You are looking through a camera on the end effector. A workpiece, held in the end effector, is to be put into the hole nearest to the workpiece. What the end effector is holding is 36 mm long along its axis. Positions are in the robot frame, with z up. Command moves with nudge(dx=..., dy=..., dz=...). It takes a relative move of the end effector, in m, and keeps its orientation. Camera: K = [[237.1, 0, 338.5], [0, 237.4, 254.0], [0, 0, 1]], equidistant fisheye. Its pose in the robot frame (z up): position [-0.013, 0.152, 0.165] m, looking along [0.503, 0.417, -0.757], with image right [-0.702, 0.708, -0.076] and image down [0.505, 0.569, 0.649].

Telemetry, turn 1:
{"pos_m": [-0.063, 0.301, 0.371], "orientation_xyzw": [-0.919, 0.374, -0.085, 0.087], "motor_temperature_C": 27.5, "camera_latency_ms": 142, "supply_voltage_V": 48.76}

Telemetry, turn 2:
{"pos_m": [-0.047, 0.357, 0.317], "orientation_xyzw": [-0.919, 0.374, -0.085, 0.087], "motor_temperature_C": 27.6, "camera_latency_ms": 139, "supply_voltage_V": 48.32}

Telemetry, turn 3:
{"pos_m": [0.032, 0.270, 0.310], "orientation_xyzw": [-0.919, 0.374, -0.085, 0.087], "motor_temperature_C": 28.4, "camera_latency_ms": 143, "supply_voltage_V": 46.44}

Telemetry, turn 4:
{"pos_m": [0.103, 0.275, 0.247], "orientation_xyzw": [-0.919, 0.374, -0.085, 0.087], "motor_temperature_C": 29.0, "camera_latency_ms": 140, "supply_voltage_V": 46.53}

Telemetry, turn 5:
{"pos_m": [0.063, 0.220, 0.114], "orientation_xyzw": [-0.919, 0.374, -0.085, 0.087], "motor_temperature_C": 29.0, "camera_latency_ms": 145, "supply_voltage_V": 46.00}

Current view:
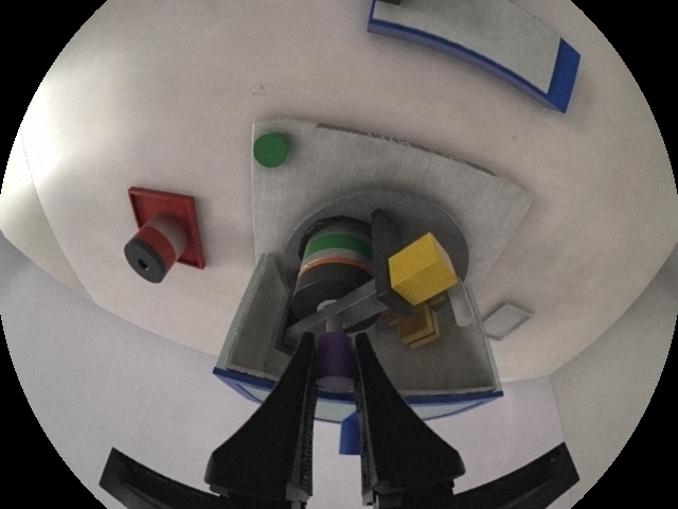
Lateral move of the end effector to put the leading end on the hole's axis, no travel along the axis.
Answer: nudge(dx=0.007, dy=0.006, dz=0.000)
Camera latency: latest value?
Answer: 145 ms
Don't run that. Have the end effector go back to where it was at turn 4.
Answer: nudge(dx=0.040, dy=0.055, dz=0.133)
